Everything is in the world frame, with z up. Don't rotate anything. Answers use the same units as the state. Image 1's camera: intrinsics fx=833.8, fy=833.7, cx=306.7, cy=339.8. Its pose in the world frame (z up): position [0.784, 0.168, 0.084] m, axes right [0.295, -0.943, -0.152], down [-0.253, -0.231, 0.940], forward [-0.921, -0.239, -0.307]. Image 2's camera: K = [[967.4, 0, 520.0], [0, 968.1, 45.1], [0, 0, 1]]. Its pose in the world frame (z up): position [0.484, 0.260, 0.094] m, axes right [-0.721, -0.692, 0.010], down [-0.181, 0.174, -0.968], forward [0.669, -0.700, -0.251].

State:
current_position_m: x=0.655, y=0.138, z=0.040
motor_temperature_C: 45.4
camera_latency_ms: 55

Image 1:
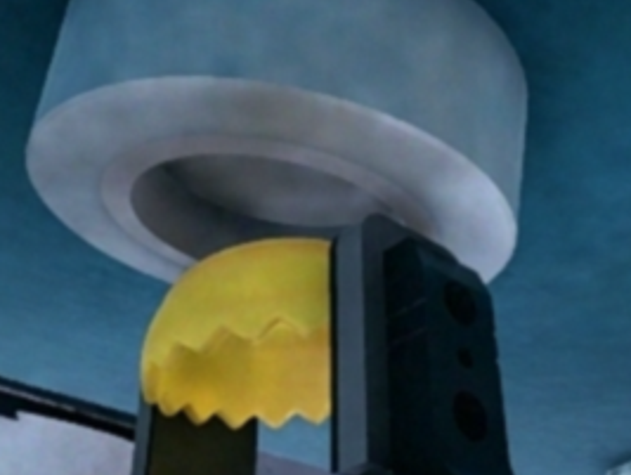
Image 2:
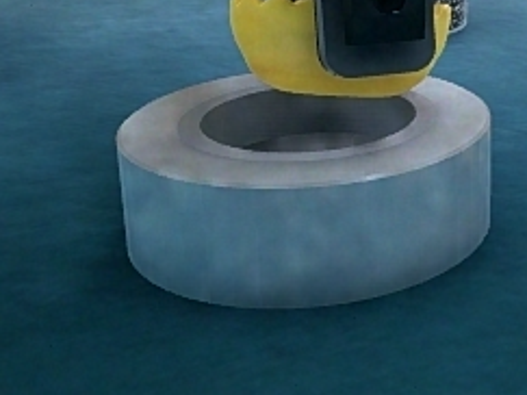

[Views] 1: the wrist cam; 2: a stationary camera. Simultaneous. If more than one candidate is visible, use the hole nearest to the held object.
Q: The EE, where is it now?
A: x=0.655, y=0.138, z=0.040

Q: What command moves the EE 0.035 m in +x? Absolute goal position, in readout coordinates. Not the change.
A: x=0.690, y=0.138, z=0.040
